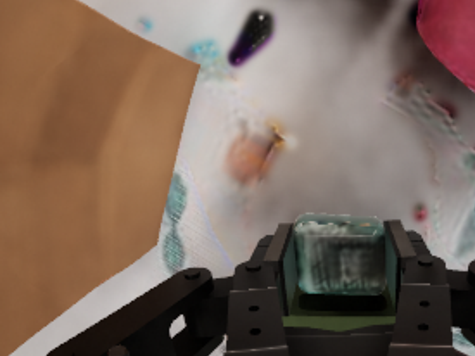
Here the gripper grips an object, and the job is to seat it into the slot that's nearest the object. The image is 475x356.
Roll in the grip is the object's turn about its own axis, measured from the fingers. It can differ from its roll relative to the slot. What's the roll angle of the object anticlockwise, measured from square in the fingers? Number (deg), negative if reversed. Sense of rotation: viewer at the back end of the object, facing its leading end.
-1

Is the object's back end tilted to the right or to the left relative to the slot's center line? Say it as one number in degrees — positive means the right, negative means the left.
0

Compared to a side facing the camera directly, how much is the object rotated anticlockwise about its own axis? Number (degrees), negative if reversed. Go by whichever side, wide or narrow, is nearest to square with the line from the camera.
0

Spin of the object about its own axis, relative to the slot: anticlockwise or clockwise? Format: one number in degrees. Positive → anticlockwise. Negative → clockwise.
-2

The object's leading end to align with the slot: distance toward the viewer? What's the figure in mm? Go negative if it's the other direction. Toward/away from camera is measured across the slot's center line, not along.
0.1

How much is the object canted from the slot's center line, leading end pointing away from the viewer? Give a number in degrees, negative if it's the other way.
6

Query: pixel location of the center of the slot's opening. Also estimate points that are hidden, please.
[342, 301]

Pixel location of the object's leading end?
[341, 288]

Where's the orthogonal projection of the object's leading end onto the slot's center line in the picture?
[342, 288]

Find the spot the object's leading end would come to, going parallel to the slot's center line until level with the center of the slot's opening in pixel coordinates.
[341, 301]

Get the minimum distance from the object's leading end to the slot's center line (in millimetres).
0.4
